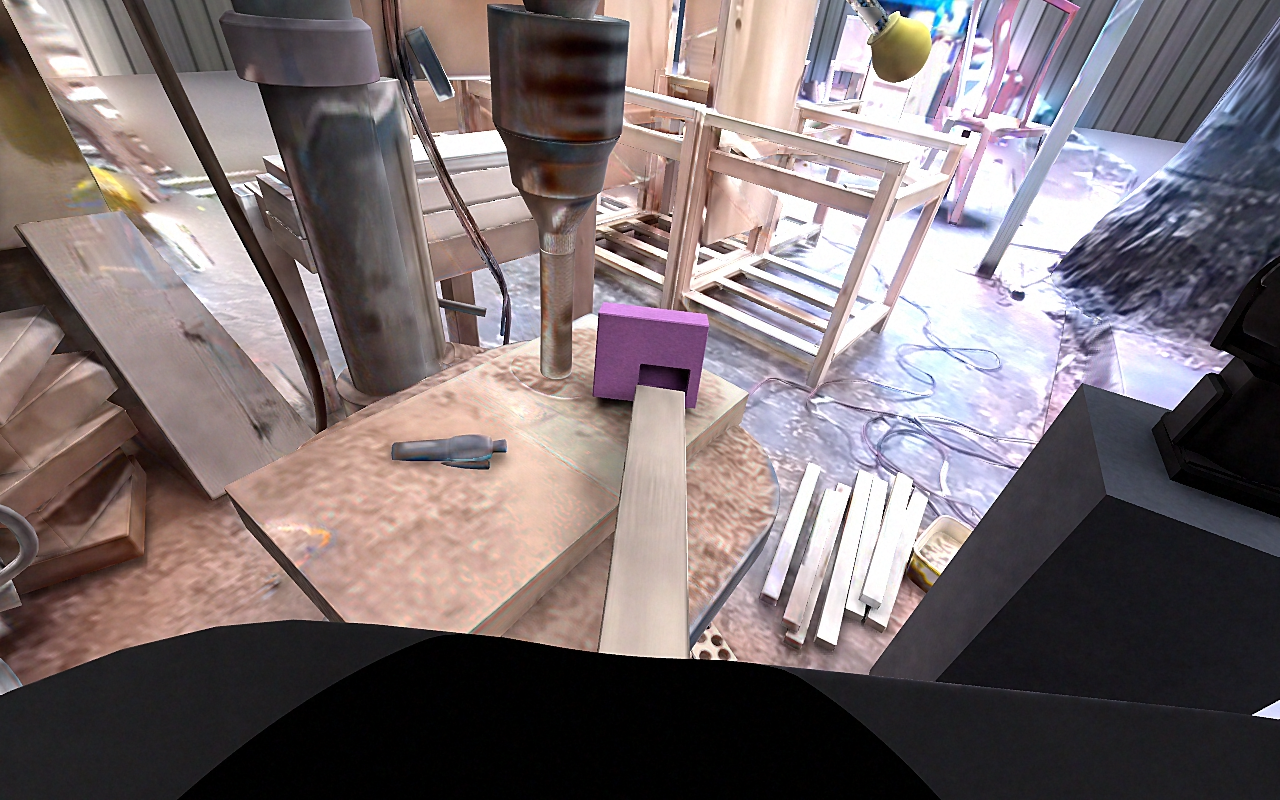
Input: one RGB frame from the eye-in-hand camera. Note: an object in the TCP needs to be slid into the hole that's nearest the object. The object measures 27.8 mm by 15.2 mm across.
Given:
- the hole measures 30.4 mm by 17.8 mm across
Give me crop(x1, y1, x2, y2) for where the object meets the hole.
crop(550, 310, 740, 500)
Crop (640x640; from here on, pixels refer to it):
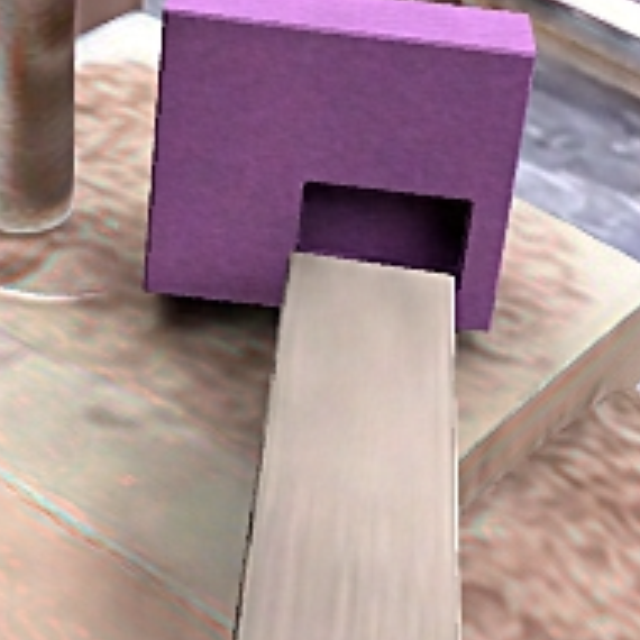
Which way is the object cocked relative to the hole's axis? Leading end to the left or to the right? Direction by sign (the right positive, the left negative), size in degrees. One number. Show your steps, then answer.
Leading end at (365, 300)
50 mm back along its center line: (353, 476)
If it were straight, that would be at (356, 447)
The difference has a component of 1.4 px to the left
At about 6.96 px/mm, that's 1.4 / 6.96 = 0.2 mm
Its rear end leans asin(0.2 / 50) = 0° that way
Answer: 0
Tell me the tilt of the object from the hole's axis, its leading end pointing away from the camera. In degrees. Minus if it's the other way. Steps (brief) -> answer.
If it were straight, the object would be seen about 25° from end-on
It's seen about 31° from end-on
Its rear end leans 31 - 25 = 6° further from the camera, so its leading end points nearer to the camera
Answer: -6
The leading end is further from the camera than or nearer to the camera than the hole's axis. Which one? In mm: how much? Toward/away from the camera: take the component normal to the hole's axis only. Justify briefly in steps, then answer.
Leading end at (365, 300), hole at (382, 236)
Gap along the axis ≈ 21.3 mm
Pushed straight in, it lands at (368, 250)
Its miss has a component of 14.4 px further from the camera
Scale that way ≈ 5.14 px/mm
Offset = 14.4 / 5.14 = 2.8 mm
Answer: 2.8 mm further
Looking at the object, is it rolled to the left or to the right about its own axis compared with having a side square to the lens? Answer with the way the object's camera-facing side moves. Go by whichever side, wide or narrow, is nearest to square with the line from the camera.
right
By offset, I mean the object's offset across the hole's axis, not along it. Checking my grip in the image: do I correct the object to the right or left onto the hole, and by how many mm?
Right, 2.4 mm
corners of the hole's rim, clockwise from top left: (302, 180), (474, 200), (459, 291), (292, 271)
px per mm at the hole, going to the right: 5.6
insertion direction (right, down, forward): [0.06, -0.42, 0.91]
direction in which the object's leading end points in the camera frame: [0.06, -0.51, 0.86]
